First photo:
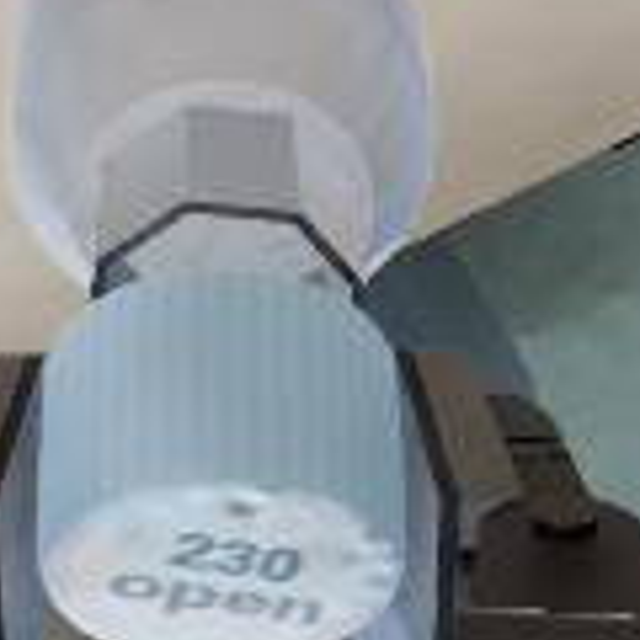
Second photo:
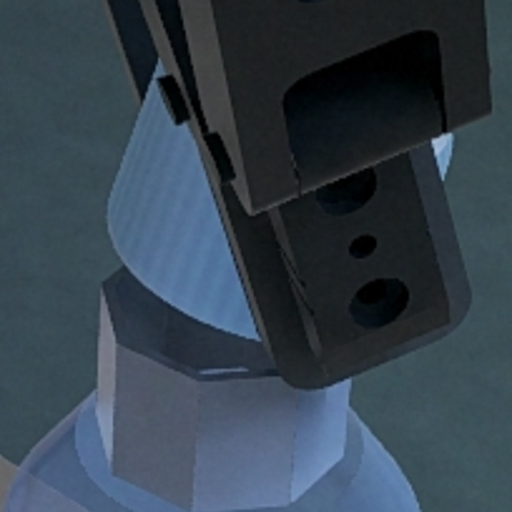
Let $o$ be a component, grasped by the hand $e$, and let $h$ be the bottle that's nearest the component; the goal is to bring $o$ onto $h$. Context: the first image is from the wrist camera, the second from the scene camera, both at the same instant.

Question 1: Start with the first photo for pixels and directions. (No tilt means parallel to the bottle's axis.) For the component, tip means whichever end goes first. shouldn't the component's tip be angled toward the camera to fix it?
no

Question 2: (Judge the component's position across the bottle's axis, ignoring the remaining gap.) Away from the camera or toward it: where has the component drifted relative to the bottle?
Away from it

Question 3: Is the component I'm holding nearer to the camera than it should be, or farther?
It's farther than it should be.
